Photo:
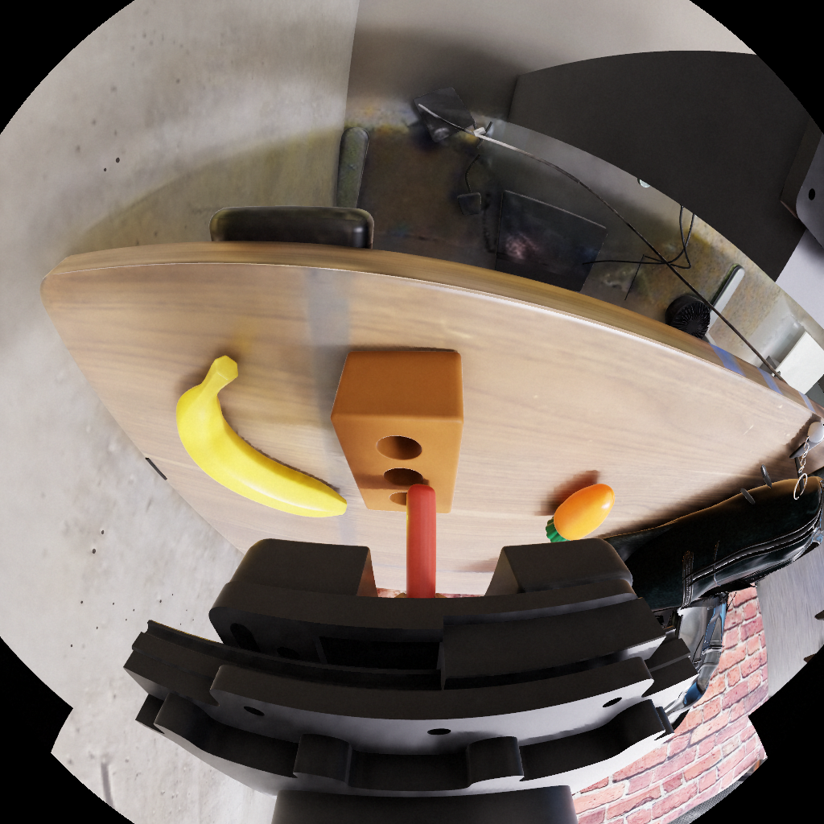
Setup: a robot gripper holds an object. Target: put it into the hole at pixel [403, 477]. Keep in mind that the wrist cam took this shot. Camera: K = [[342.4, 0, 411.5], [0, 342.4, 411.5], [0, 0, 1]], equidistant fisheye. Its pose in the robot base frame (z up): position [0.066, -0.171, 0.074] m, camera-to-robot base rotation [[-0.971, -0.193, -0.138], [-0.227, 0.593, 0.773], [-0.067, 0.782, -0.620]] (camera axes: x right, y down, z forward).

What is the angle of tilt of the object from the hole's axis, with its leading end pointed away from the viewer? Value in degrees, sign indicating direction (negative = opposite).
-1
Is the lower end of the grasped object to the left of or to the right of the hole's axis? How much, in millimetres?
9.6 mm right
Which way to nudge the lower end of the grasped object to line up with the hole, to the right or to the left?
left
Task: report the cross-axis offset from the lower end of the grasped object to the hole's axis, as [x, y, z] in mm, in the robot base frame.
[10.4, -3.2, 0.0]
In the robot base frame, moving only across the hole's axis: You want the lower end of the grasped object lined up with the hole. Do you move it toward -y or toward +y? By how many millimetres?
3.2 mm -y
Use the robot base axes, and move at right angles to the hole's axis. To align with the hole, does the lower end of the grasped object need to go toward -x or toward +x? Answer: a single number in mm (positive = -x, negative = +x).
-10.4
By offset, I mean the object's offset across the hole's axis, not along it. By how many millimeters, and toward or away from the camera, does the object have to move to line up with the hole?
5.2 mm toward the camera.
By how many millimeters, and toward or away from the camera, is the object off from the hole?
5.2 mm away from the camera.
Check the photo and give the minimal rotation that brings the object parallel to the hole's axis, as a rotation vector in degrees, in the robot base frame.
[2, -1, 0]
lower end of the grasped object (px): [421, 486]
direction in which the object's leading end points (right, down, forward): [0.09, -0.79, 0.60]
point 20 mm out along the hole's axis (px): [399, 514]
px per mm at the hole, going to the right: 2.0
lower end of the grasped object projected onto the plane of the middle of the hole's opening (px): [421, 483]
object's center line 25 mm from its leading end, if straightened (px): [418, 531]
